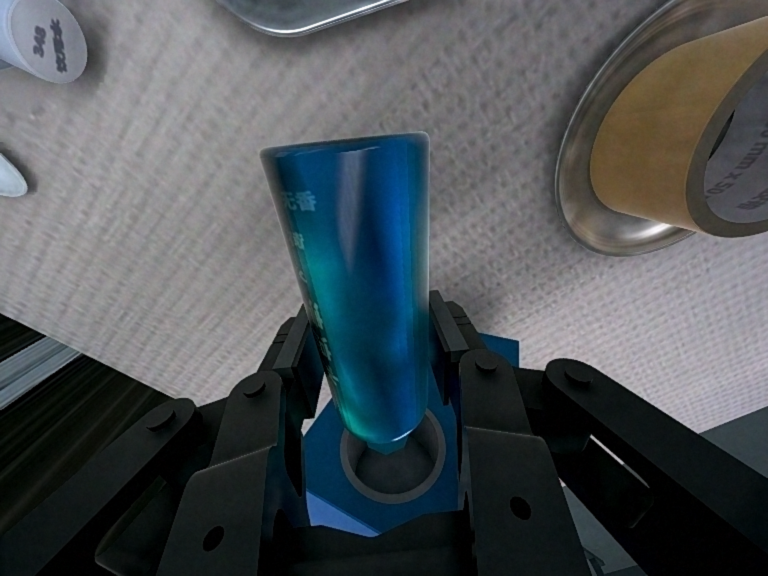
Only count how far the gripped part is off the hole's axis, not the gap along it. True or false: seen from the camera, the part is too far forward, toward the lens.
False
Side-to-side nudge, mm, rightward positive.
2 mm
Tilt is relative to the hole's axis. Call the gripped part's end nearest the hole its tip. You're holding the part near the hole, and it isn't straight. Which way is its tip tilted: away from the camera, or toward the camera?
away
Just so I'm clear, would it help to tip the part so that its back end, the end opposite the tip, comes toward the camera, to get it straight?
No
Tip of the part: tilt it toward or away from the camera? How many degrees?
Toward, 2°
